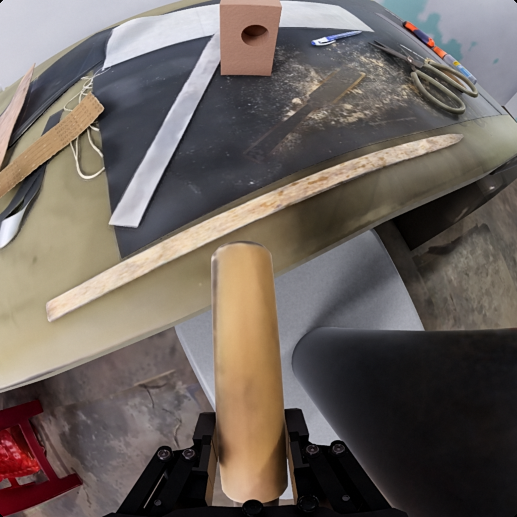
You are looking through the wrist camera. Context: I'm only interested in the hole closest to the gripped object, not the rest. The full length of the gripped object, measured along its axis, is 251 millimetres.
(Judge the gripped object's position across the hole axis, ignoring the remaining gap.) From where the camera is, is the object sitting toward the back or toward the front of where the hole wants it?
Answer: front
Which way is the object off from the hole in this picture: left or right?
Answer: left
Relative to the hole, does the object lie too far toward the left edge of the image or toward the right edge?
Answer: It lies too far toward the left edge.
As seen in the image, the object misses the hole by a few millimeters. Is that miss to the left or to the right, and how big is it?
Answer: To the left, 16.2 mm
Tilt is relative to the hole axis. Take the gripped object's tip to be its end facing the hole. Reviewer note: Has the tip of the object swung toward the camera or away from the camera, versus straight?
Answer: The tip has swung 11.2° away from the camera.
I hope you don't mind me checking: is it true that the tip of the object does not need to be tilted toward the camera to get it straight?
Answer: No
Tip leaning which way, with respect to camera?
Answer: Away from the camera.
